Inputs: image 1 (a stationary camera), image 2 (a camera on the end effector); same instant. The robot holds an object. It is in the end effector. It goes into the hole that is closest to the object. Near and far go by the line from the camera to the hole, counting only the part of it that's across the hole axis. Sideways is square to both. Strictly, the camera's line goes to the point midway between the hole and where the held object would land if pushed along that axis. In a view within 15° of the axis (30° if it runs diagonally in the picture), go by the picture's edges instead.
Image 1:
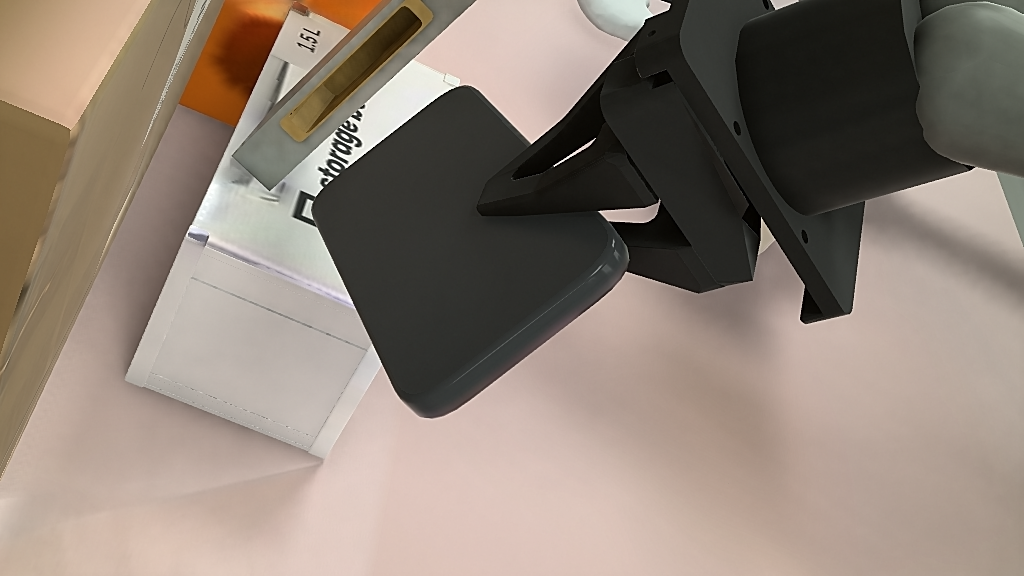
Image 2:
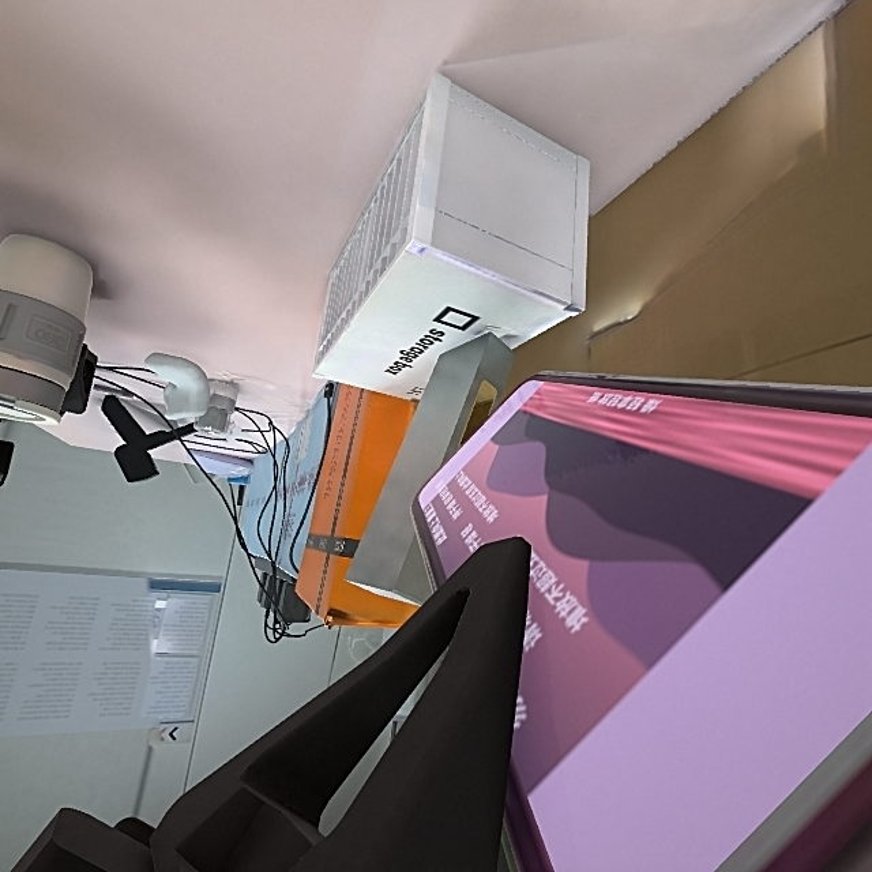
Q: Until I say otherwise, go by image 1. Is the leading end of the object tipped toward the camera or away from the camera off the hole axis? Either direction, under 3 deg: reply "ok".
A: away
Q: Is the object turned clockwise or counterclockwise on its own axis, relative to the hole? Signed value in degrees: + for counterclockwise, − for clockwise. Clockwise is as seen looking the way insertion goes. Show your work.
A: Across its leading end, its midline runs from (327, 195) to (453, 97)
Matched to the hole, that would run from (339, 206) to (442, 86)
So it's rolled about 12° clockwise
=> -12
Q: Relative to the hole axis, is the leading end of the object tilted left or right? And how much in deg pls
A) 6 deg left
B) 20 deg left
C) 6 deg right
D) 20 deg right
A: B
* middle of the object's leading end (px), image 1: (390, 146)
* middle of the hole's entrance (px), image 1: (353, 72)
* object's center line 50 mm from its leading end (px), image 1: (422, 192)
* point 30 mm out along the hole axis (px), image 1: (327, 104)
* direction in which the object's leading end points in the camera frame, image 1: [-0.30, -0.41, 0.86]
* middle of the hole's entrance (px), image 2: (466, 452)
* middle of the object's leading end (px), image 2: (476, 443)
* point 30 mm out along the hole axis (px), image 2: (505, 446)
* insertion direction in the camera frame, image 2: [-0.59, 0.13, 0.80]
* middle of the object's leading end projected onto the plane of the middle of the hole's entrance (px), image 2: (419, 453)
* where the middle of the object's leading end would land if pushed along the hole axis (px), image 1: (423, 96)
